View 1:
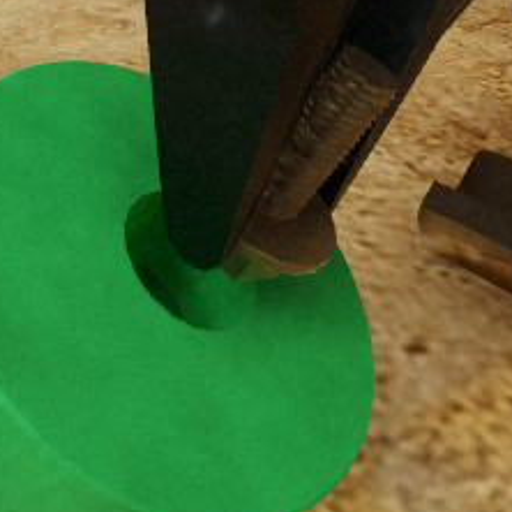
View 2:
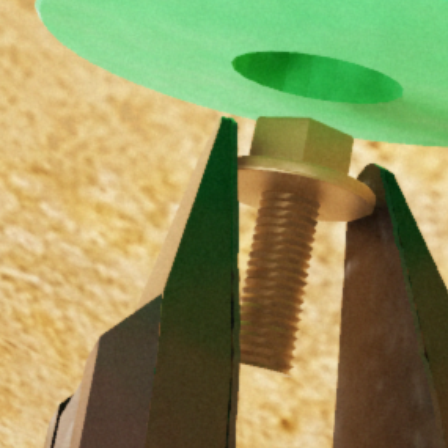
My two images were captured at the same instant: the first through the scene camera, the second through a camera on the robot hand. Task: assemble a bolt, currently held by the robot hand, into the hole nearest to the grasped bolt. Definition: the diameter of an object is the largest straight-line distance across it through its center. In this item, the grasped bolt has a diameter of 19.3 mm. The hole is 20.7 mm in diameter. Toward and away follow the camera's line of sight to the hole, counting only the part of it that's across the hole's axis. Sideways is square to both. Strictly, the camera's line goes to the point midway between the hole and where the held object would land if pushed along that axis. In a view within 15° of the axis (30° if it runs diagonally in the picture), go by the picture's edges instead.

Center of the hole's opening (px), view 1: [194, 258]
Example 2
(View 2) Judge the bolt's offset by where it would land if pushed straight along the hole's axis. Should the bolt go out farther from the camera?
No
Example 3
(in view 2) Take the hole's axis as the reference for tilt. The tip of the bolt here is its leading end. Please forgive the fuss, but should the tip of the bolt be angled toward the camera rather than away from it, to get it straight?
Yes
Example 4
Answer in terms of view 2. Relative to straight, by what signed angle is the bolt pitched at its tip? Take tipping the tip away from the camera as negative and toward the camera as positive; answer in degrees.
-9°
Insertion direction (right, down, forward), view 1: [-0.59, 0.55, 0.59]
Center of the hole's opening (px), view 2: [316, 79]
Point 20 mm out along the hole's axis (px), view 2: [286, 245]
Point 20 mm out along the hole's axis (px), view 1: [300, 165]
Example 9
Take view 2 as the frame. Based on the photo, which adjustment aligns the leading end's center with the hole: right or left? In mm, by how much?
Right, 0.5 mm
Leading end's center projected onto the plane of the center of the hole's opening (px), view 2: [311, 82]
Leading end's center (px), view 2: [302, 133]
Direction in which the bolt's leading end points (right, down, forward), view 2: [0.21, -0.90, 0.37]
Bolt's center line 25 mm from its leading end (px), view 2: [263, 345]
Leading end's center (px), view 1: [233, 242]
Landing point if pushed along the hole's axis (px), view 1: [201, 269]
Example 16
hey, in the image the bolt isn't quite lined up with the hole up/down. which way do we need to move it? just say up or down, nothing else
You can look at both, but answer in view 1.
up
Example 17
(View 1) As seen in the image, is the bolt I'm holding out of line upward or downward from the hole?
downward
